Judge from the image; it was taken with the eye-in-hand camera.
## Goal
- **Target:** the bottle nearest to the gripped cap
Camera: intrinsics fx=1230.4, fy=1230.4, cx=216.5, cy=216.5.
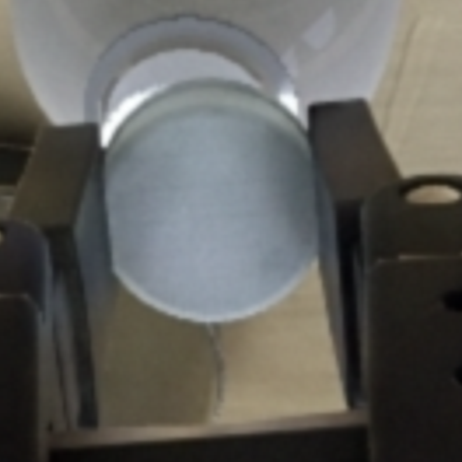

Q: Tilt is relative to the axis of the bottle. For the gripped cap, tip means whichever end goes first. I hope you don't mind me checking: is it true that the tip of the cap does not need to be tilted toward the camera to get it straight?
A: No
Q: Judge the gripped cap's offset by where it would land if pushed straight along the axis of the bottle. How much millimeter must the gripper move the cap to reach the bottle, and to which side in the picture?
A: 4 mm to the left
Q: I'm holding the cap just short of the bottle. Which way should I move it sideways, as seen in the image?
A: Left.
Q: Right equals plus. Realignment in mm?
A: -4 mm
